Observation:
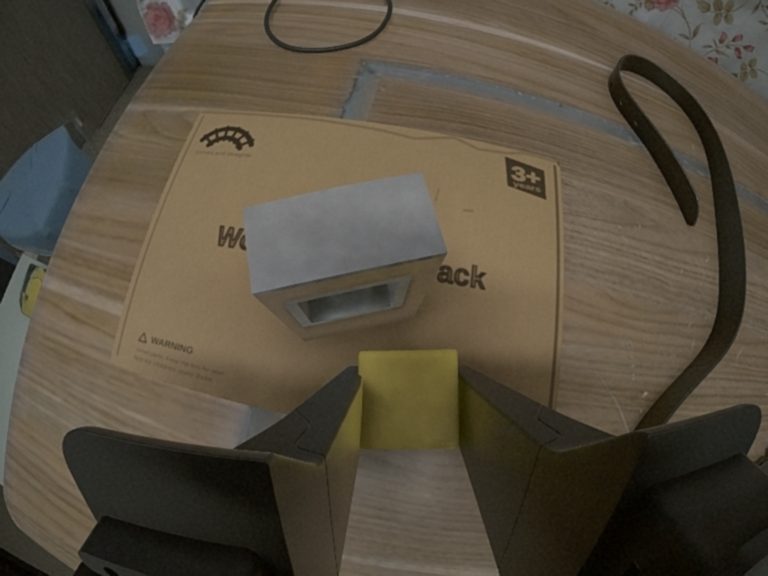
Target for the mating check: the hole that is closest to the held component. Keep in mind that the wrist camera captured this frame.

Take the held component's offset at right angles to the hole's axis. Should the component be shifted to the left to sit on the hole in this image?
Yes

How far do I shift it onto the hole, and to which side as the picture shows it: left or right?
13 mm to the left

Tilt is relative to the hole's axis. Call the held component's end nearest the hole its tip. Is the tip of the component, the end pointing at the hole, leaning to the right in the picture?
Yes

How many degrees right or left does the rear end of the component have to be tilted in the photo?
13° right.

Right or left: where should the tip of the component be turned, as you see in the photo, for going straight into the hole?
left
